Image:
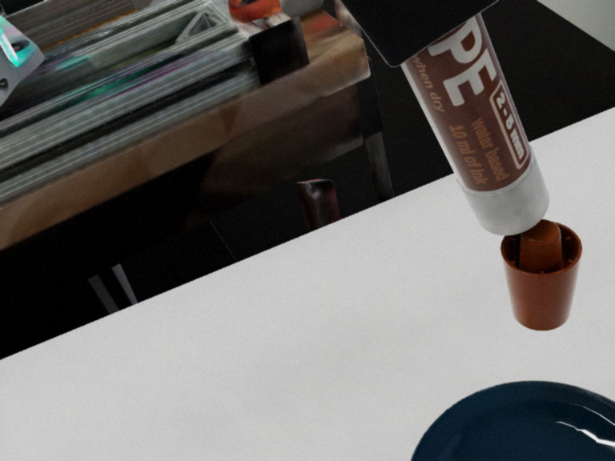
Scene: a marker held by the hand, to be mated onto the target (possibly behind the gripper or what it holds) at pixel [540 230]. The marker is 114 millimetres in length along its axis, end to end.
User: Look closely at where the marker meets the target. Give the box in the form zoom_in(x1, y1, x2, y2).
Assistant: zoom_in(415, 130, 615, 330)
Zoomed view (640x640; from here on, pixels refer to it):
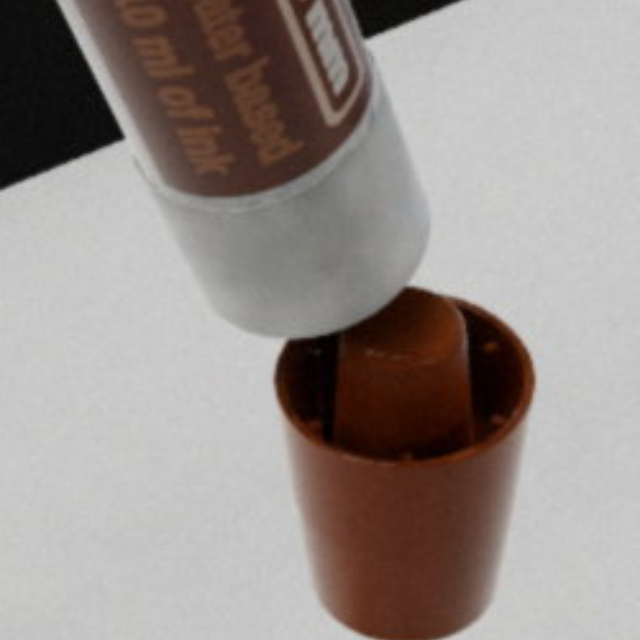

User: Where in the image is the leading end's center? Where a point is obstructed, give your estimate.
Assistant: [310, 242]

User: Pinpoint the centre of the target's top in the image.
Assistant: [402, 321]

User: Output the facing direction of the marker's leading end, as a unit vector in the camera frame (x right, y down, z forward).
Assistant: [0.44, 0.57, 0.70]

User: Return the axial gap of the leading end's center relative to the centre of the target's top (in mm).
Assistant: 2.4

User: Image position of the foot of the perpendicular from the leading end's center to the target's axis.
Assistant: [402, 298]

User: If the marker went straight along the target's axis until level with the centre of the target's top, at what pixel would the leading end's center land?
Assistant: [311, 266]

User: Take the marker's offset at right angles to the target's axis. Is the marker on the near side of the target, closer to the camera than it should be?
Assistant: No

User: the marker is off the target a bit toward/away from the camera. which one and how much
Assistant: away, 6.2 mm

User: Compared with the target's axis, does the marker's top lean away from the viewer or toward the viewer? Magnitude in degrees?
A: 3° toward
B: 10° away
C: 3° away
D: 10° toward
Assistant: D

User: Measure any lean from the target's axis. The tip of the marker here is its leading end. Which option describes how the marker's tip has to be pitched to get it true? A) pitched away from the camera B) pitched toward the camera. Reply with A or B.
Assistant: B

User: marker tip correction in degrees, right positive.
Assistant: -13
